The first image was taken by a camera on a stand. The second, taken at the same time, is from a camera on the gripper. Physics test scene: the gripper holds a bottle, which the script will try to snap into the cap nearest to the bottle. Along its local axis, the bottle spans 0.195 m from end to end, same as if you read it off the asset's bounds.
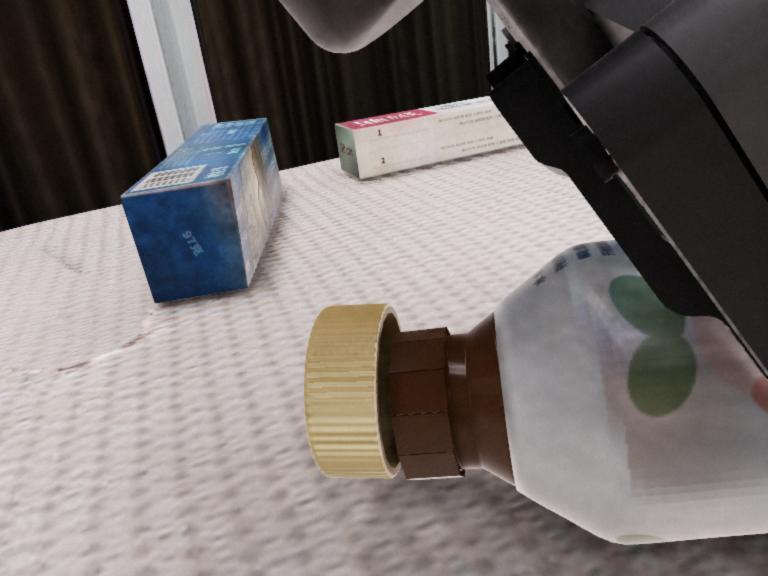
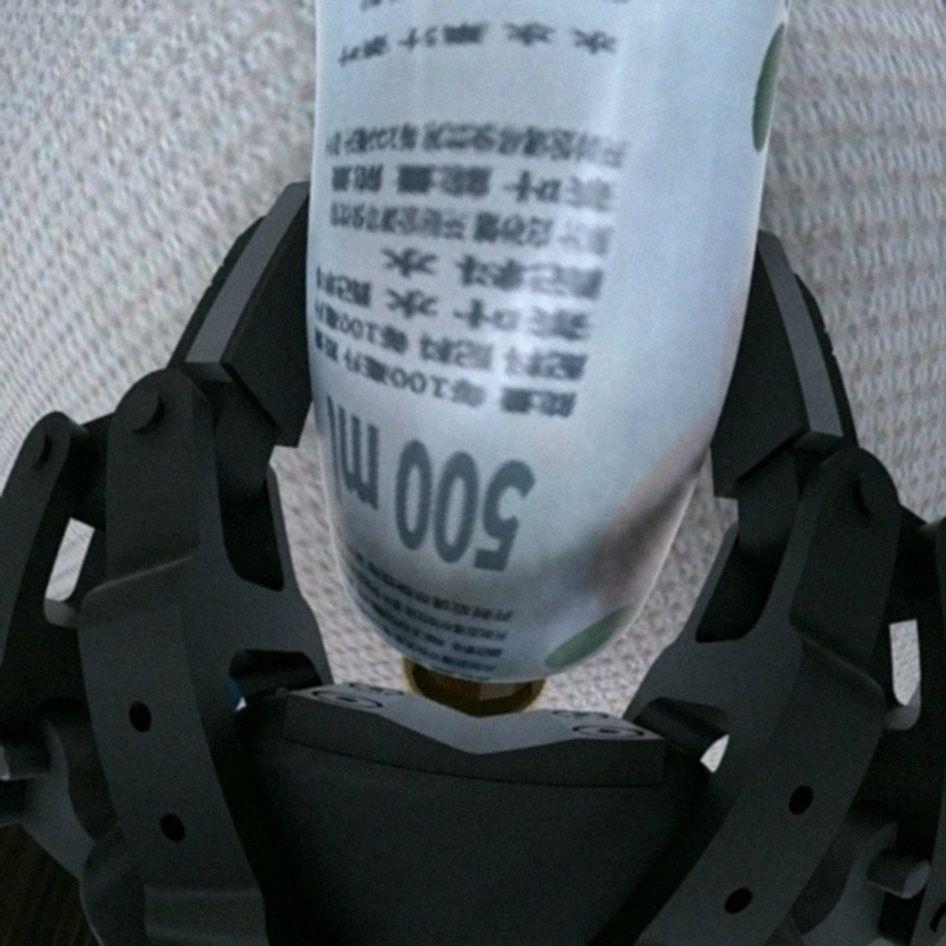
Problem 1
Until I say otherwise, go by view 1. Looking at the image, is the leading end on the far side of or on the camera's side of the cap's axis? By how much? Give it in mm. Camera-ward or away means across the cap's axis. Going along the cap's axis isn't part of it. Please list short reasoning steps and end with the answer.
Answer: View 1: leading end at x=405, y=405, cap at x=393, y=389
View 2: leading end at x=482, y=643, cap at x=476, y=659
Let g be the gap along the axis, d the offset away from view 1's camera, and s the offset downward in view 1
s ≈ 3.7 mm
In view 1 it looks 2.5 mm out along the axis: 0.98 g + 0.18 d = 2.5
In view 2 it looks 0.8 mm across the axis (right is positive): -0.85 d + 0.53 s = 0.8
Solving: g = 2.3 mm, d = 1.4 mm
=> far side, 1.4 mm
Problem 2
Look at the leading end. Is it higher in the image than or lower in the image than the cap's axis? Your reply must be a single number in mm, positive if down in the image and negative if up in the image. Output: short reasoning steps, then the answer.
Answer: Leading end at x=405, y=405, cap at x=393, y=389
Gap along the axis ≈ 2.3 mm
Pushed straight in, it lands at x=395, y=405
Its miss has a component of 16.7 px down in the image
Scale that way ≈ 4.55 px/mm
Offset = 16.7 / 4.55 = 3.7 mm
=> 3.7
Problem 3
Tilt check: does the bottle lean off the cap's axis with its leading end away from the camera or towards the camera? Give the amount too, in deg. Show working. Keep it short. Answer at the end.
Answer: Leading end at x=405, y=405
50 mm back along its center line: x=641, y=384
If it were straight, that would be at x=643, y=401
The difference has a component of 0.8 px towards the camera
At about 0.94 px/mm, that's 0.8 / 0.94 = 0.9 mm
Its tail end leans asin(0.9 / 50) = 1° that way, so its leading end points away from the camera
=> away, 1°
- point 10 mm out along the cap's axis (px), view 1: x=438, y=388
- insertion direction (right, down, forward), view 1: [-0.98, 0.05, 0.19]
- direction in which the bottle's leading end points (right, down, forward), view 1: [-0.97, 0.13, 0.20]
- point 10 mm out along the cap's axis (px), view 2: x=480, y=637
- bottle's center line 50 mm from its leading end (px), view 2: x=501, y=499
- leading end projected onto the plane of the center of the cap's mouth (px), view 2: x=481, y=648
